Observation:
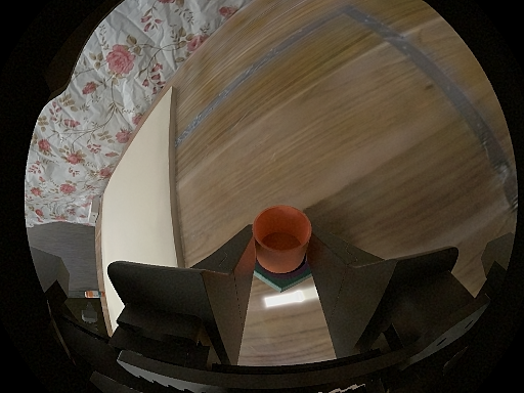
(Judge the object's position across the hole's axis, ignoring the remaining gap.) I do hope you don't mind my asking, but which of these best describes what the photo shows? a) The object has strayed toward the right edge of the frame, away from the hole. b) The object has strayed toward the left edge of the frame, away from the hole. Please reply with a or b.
b

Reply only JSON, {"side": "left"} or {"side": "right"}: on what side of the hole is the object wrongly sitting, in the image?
{"side": "left"}

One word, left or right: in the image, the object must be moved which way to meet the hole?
right

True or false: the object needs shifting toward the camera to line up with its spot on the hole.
False

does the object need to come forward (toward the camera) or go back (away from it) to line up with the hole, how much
back, 4.3 mm

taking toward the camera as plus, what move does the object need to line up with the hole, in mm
-4.3 mm

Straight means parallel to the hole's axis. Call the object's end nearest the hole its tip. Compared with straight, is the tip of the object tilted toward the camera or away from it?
The tip is tilted 11° toward the camera.
